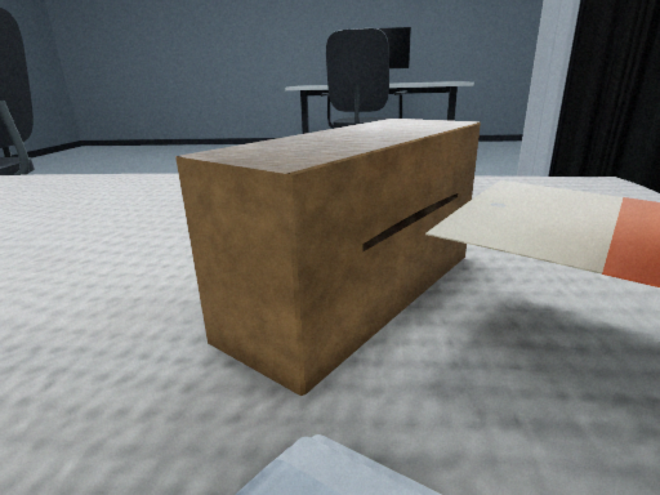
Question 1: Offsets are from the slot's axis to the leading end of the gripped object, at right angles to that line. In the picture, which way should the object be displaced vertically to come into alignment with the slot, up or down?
Down
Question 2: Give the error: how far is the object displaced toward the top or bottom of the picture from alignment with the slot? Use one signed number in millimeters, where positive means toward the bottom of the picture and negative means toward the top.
-7.4 mm
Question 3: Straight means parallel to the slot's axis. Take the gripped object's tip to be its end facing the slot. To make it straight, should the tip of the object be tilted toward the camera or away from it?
The tip should be tilted 2° away from the camera.
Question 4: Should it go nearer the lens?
No
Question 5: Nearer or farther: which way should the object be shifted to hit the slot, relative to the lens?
Farther
